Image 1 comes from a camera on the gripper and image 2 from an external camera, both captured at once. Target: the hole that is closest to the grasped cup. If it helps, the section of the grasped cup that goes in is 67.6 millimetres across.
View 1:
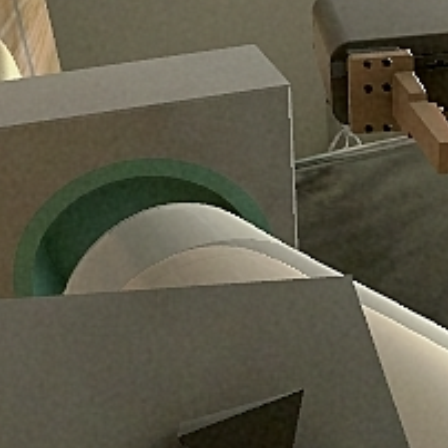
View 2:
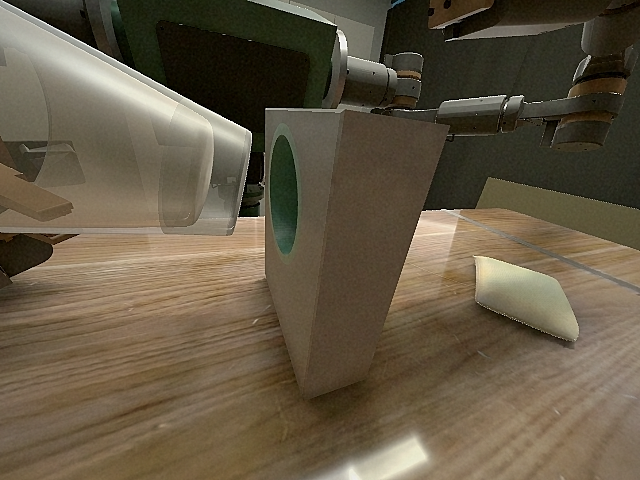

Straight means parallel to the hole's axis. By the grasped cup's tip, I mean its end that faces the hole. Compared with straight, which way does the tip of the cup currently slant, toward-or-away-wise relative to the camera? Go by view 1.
Away from the camera

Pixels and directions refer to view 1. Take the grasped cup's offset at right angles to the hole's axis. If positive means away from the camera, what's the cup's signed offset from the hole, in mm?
-6.9 mm

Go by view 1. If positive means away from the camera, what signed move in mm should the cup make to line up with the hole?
+6.9 mm

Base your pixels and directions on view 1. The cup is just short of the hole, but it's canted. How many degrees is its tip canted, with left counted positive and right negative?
+13°

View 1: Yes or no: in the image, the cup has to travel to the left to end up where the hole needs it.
Yes

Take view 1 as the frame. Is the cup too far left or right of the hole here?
right
